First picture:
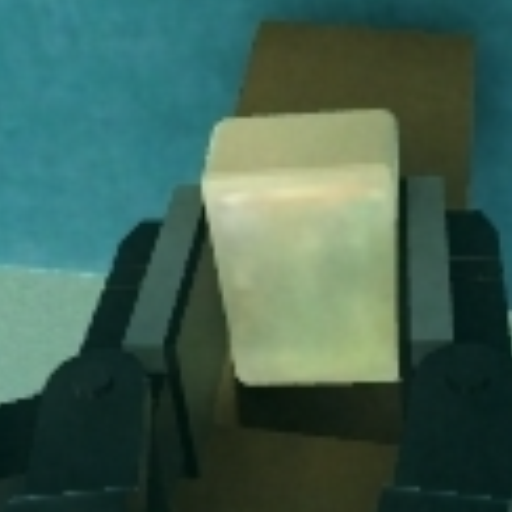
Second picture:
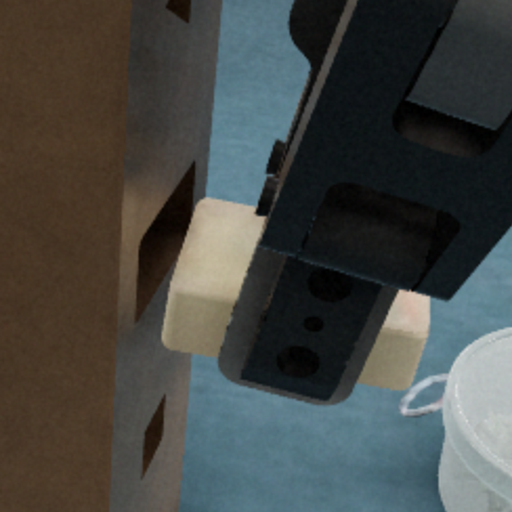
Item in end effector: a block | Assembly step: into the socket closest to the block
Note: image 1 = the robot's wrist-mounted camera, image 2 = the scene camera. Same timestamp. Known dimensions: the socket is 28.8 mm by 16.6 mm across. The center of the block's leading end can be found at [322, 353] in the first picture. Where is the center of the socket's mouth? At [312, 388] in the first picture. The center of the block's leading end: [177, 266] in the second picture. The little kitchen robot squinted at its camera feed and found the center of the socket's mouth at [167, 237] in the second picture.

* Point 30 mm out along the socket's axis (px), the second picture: [340, 271]
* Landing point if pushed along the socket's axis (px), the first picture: [322, 362]
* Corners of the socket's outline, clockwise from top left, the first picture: [230, 334], [409, 353], [402, 446], [210, 423]
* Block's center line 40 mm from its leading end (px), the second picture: [405, 310]
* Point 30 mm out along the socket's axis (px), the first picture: [310, 257]
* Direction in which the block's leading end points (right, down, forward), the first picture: [0.11, 0.83, 0.54]
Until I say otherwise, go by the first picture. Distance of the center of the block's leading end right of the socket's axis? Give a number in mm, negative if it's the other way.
1.6
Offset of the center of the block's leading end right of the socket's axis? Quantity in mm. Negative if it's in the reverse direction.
1.6
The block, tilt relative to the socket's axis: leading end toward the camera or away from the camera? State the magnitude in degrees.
Toward, 4°
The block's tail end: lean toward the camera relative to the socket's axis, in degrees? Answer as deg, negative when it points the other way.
-4
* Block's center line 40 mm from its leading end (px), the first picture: [297, 156]
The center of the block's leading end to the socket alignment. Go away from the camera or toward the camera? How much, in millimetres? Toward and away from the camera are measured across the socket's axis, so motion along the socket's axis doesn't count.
Toward, 4.6 mm
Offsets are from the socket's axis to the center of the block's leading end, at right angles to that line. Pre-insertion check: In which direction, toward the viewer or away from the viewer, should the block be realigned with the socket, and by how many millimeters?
Toward the viewer, 4.6 mm
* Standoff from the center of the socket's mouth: 2.4 mm
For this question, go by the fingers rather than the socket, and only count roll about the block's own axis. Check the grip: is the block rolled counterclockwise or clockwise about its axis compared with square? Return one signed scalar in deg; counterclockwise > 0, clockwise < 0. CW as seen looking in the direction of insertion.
0
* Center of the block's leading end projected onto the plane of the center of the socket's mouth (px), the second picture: [163, 264]
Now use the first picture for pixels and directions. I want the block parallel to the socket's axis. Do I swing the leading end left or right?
Left
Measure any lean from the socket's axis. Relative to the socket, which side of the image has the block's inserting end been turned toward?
Right
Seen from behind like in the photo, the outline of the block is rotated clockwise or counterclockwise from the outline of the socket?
counterclockwise
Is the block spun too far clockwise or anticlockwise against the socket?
anticlockwise
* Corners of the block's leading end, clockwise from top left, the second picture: [198, 193], [189, 253], [154, 346], [163, 282]
